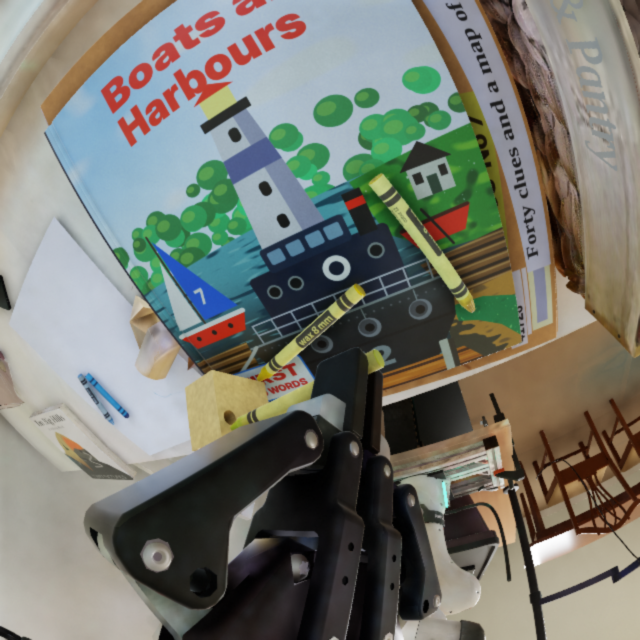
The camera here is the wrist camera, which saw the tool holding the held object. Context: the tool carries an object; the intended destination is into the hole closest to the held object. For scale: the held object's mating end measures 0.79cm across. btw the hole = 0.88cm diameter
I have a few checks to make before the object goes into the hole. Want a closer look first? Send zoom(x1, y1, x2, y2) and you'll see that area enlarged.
zoom(190, 360, 290, 460)
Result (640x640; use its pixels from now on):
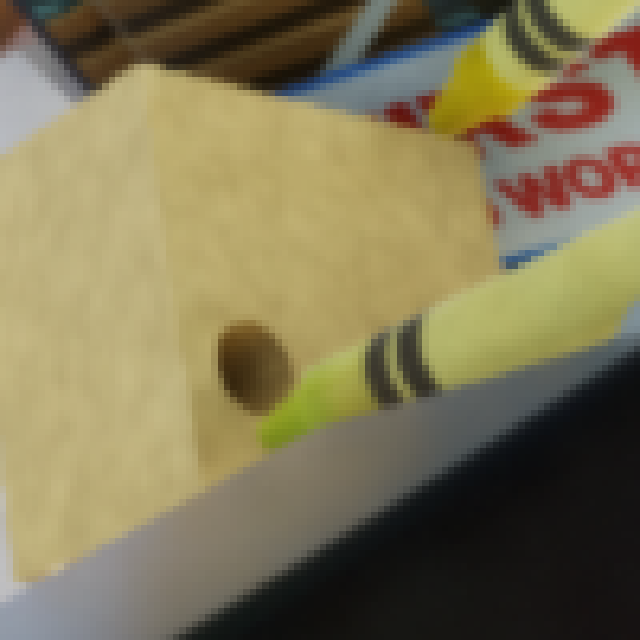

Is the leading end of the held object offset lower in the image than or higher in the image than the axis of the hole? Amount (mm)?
5.9 mm lower

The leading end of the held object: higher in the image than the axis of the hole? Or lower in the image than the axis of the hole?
Lower

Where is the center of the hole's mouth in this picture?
[255, 368]

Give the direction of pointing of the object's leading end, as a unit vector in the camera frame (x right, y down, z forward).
[-0.78, 0.48, 0.41]

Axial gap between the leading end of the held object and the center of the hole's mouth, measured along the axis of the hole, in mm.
2.8 mm

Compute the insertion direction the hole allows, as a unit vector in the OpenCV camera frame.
[-0.78, 0.48, 0.39]

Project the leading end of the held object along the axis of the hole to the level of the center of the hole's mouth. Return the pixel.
[246, 448]

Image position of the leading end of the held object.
[266, 438]

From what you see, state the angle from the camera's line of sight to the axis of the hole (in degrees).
45

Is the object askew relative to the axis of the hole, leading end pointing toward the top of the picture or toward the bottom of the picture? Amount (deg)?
1 degree up

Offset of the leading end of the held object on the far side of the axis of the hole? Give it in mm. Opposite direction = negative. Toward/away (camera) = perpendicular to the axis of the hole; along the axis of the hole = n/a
-5.4

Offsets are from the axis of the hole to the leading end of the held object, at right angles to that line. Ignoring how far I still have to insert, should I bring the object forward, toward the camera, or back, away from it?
I should bring it back.

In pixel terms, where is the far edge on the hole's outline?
[286, 354]
